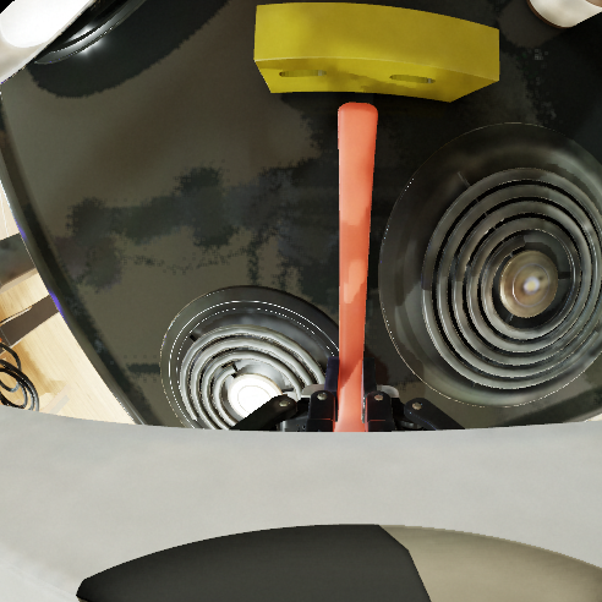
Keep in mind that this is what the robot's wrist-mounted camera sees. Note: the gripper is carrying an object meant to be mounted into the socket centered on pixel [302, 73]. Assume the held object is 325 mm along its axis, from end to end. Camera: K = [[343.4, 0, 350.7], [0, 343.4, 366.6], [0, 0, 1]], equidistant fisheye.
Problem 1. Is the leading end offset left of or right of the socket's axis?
right

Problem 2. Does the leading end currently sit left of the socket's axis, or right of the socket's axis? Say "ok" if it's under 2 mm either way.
right

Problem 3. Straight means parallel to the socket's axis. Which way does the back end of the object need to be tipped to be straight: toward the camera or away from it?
The back end needs to be tipped away from the camera.

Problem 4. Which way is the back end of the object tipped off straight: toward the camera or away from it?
The back end is tipped toward the camera.

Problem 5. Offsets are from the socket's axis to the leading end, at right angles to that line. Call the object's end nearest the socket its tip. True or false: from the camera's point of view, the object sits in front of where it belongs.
False

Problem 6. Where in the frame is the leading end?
(358,103)

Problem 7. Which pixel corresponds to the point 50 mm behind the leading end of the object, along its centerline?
(355,194)

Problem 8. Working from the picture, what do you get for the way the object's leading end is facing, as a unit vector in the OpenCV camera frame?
[0.03, -0.88, -0.47]

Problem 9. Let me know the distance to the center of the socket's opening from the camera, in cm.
19.0 cm

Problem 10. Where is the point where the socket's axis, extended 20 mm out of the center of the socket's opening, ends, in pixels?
(302,108)

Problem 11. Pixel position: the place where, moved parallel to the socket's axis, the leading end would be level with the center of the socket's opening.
(358,76)
